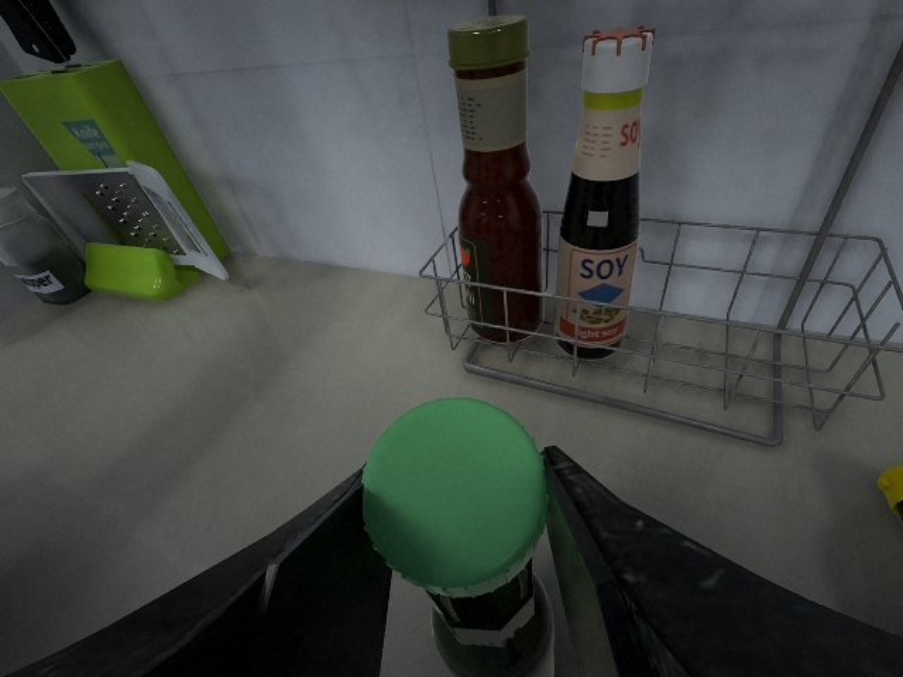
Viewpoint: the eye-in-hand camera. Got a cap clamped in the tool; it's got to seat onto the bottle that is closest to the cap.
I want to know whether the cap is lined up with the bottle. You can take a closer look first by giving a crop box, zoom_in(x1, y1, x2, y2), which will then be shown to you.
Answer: zoom_in(290, 350, 610, 670)
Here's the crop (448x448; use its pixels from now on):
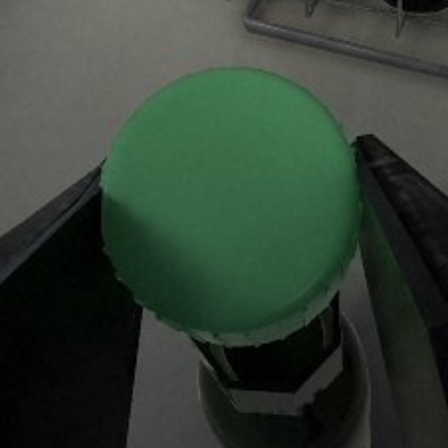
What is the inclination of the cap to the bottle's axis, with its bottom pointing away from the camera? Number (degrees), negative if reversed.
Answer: 13
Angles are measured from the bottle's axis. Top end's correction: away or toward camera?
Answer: away
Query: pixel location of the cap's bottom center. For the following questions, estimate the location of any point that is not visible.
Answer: (239, 214)
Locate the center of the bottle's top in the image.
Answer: (265, 306)
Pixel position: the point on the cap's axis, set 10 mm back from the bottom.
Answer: (231, 197)
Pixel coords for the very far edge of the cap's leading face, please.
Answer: (211, 110)
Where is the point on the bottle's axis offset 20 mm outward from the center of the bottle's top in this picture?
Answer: (254, 261)
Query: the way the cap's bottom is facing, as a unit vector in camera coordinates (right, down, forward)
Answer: [0.13, 0.56, 0.82]
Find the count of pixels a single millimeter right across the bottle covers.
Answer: 5.1
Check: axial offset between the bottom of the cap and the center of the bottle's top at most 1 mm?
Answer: No
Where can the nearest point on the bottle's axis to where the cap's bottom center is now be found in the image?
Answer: (242, 215)
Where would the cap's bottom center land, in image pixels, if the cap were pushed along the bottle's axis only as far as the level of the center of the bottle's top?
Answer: (263, 305)
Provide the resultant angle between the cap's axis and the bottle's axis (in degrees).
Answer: 14 degrees
